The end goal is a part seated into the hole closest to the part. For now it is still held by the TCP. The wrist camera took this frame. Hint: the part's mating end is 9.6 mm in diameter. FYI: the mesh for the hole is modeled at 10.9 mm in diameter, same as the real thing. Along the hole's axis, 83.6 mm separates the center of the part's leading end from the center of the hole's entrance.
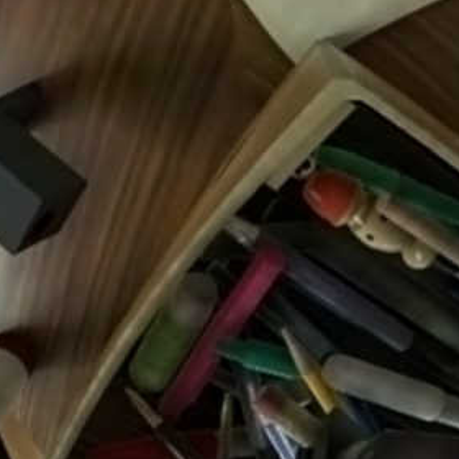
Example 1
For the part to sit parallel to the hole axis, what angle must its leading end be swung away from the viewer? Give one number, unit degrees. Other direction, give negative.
+2
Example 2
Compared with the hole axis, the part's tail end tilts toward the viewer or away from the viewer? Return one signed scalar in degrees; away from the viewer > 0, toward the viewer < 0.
+2
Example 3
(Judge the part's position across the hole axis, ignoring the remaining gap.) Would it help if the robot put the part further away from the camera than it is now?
Yes
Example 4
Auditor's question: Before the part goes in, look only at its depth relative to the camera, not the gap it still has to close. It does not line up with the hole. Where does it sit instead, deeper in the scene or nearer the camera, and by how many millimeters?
Nearer the camera, 5.8 mm
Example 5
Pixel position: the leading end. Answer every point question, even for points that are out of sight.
(259, 394)
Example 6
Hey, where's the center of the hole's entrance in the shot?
(42, 224)
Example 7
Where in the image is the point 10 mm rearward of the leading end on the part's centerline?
(285, 414)
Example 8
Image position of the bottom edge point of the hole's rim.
(30, 238)
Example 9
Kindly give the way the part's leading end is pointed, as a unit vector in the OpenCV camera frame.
[-0.78, -0.62, -0.09]
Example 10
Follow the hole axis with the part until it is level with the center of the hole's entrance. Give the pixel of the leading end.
(40, 216)
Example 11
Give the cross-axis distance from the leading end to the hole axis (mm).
6.1
